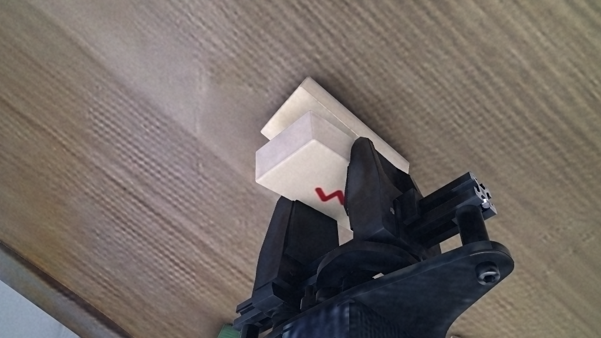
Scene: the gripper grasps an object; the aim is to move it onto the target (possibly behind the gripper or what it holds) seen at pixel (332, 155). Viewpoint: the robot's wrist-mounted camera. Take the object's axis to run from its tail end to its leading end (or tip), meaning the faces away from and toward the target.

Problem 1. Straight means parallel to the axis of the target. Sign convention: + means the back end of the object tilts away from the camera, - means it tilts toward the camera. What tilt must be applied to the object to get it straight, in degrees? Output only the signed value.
-15
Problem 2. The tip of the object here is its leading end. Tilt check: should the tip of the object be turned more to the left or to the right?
right
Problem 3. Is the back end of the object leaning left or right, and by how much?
Right, 23°
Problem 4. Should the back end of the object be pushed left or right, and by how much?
Left, 23°
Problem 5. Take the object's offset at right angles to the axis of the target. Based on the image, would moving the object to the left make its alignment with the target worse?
No
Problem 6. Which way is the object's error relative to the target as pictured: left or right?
Right
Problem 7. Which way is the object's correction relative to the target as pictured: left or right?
Left
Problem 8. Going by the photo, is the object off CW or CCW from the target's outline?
It's off 9° CW.
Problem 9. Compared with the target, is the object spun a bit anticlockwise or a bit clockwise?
clockwise
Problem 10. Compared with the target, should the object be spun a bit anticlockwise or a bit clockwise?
anticlockwise
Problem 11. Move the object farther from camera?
Yes
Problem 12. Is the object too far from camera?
No
